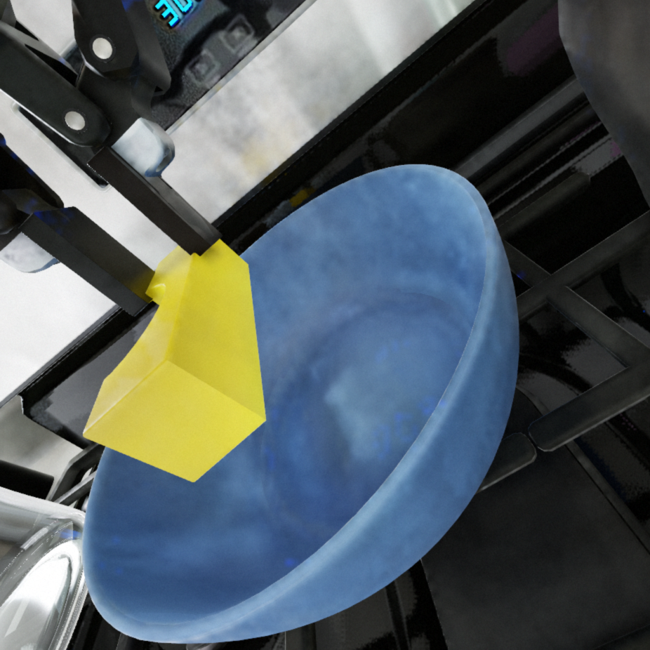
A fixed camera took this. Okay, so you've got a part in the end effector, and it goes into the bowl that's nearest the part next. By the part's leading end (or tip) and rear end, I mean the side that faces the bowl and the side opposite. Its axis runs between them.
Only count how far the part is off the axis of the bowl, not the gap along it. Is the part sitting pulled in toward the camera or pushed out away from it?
Pulled in toward the camera, 9.3 mm.

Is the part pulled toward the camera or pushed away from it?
pulled

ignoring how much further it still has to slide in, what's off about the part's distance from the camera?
it's too close

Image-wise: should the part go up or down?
Up
